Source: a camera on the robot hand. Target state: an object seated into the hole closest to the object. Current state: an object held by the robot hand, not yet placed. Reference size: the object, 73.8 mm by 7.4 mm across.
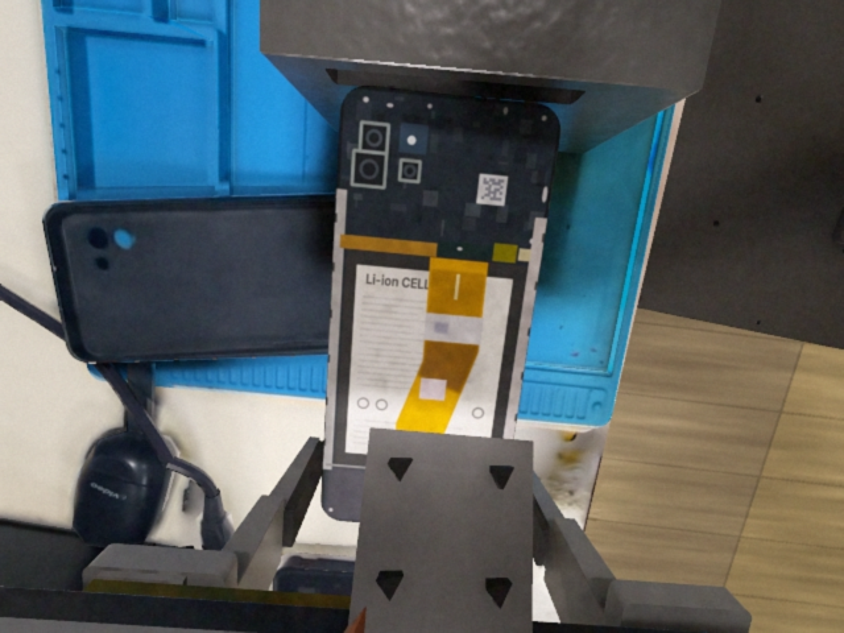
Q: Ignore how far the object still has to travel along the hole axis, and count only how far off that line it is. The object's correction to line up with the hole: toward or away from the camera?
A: Toward
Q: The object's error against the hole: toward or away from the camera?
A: Away
